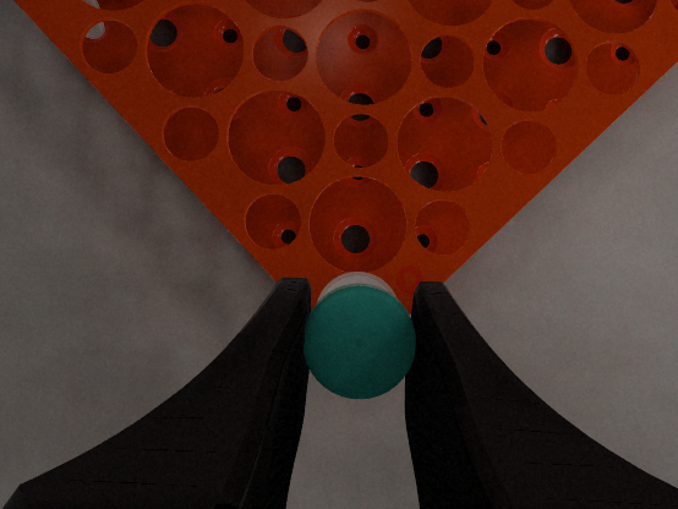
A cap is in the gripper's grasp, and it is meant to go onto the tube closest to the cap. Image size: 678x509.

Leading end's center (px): [359, 337]
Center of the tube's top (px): [357, 313]
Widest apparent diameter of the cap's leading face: 110 px
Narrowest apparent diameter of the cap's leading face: 108 px
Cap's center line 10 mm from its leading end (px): [359, 342]
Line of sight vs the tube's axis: 2 deg
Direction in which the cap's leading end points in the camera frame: [-0.02, 0.03, 1.00]
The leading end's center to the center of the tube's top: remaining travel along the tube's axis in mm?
Unclear when looking along the axis: probably 0 to 8 mm. A look from the side would help.
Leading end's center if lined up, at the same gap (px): [357, 314]
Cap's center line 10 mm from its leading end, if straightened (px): [360, 342]
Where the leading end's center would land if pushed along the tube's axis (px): [358, 336]
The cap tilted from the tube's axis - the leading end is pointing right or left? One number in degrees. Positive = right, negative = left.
1
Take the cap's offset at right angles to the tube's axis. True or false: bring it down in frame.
False
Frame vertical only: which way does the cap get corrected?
Toward the top
